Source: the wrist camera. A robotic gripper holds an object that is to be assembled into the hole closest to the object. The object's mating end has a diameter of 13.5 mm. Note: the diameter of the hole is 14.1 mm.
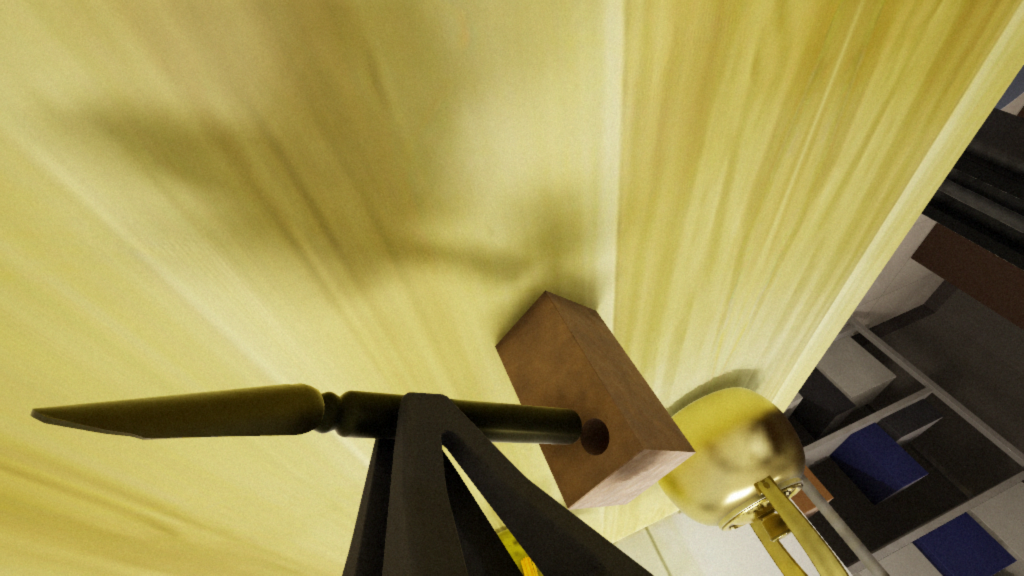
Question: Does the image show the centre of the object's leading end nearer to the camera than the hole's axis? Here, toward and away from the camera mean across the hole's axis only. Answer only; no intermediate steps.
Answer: no
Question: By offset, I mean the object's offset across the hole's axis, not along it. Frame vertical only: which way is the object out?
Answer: Toward the top
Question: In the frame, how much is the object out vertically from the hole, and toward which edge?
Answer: 3.0 mm, toward the top edge
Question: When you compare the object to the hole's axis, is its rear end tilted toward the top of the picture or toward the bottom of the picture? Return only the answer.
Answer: down
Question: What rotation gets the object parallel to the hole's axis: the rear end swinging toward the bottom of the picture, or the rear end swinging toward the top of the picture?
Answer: up
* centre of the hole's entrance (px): (594, 436)
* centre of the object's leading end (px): (569, 426)
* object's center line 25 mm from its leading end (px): (525, 425)
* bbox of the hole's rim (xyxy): [580, 418, 609, 455]
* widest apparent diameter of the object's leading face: 36 px
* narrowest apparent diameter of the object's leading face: 27 px
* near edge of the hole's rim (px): (609, 438)
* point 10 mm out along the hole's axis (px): (579, 435)
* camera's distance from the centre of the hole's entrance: 19.1 cm
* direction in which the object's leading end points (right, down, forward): [0.72, 0.23, 0.66]
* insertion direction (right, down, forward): [0.71, 0.27, 0.65]
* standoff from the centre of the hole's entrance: 11.3 mm
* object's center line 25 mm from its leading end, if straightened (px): (525, 421)
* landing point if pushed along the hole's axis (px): (586, 428)
